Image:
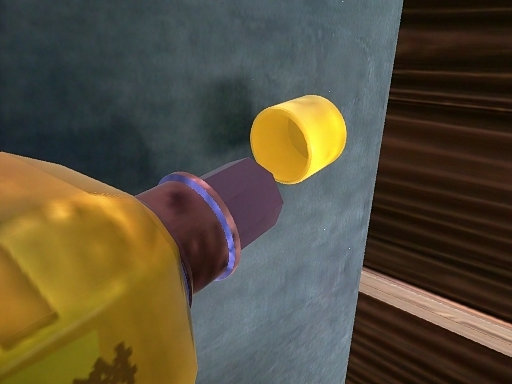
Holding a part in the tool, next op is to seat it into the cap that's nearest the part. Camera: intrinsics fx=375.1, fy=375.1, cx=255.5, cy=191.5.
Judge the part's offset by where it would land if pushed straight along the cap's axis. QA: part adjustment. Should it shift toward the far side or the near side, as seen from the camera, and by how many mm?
Far side, 4.3 mm
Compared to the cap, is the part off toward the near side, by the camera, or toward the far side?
Toward the near side, 4.3 mm.
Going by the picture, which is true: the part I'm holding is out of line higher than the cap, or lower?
lower
